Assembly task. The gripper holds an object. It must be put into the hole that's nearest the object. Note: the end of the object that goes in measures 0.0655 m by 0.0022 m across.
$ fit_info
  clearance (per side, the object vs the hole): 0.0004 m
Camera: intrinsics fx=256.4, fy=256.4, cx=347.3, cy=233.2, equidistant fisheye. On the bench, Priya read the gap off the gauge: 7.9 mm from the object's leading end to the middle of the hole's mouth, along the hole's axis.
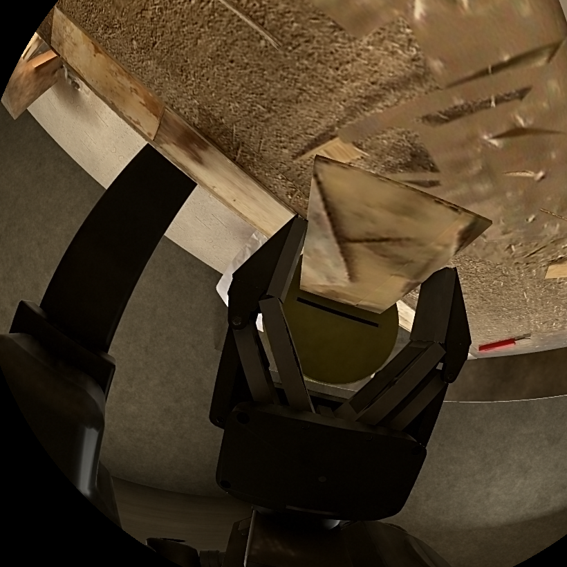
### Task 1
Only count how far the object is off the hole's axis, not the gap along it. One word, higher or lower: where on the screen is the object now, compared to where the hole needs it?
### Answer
higher

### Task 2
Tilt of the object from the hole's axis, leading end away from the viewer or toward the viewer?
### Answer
Away

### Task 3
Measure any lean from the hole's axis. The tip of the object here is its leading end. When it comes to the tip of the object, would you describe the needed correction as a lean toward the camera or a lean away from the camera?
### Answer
Toward

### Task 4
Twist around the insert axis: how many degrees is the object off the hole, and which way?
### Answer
2°, clockwise

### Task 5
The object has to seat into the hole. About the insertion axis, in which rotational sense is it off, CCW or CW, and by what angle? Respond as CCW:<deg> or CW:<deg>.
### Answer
CW:2

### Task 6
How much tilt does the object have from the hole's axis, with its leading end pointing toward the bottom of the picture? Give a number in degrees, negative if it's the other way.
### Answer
11

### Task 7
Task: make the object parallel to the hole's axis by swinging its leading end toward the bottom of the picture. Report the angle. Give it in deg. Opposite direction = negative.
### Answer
-11

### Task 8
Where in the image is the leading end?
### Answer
[341, 301]

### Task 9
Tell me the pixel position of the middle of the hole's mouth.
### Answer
[339, 313]

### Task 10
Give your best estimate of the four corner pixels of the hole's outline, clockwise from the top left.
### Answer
[297, 296], [378, 323], [378, 327], [296, 300]

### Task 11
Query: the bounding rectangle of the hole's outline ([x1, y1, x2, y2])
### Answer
[296, 296, 378, 327]

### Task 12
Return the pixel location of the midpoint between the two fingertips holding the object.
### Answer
[376, 240]

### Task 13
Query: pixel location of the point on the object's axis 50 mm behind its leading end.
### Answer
[364, 266]

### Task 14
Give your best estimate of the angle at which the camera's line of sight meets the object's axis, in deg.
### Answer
28 deg

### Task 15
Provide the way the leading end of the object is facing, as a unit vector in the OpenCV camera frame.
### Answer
[-0.28, 0.60, 0.75]

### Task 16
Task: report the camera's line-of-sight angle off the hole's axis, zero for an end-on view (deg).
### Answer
25 deg

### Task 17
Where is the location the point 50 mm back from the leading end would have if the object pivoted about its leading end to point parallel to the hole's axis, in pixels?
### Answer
[376, 279]
